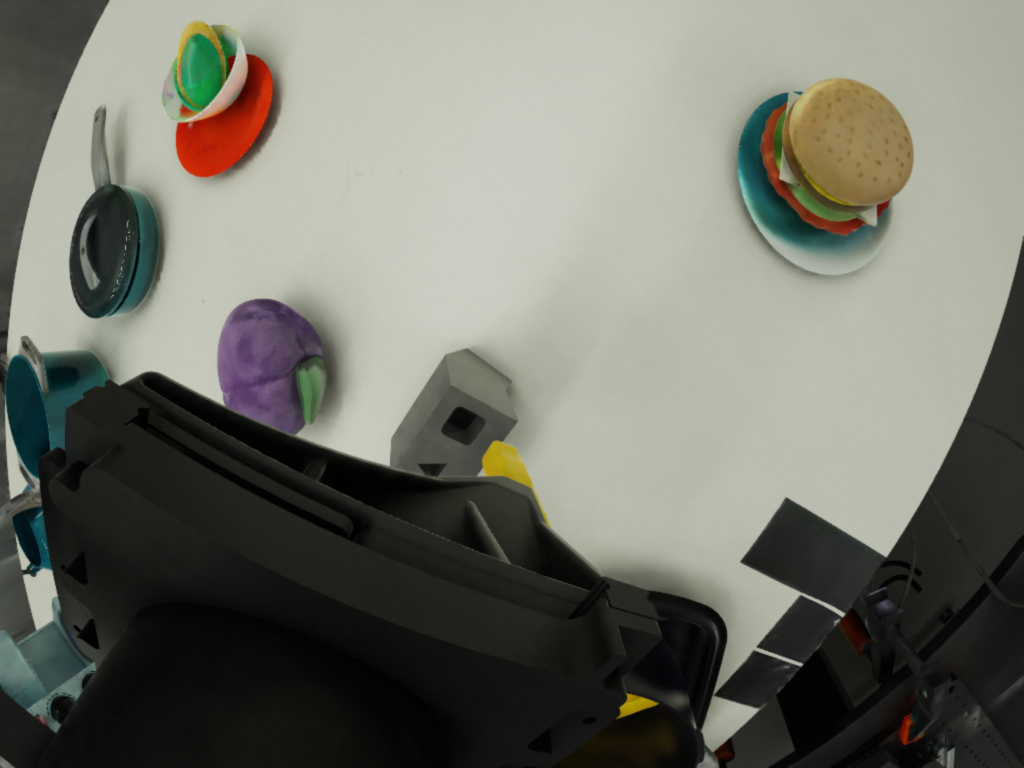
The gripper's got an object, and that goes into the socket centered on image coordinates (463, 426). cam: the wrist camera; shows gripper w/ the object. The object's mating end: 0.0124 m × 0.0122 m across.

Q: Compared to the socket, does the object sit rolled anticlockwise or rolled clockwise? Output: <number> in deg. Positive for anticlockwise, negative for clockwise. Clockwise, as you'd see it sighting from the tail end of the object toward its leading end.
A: 5
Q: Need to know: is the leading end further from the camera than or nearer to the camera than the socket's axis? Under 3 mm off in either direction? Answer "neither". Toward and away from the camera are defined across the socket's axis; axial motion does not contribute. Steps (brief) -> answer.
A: Leading end at x=498, y=452, socket at x=463, y=426
Gap along the axis ≈ 18.9 mm
Pushed straight in, it lands at x=491, y=429
Its miss has a component of 9.7 px further from the camera
Scale that way ≈ 1.98 px/mm
Offset = 9.7 / 1.98 = 4.9 mm
So: Further
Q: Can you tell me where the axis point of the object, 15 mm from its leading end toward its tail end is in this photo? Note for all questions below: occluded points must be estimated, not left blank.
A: x=505, y=472
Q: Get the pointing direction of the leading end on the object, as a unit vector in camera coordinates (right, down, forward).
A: [-0.21, -0.41, 0.89]
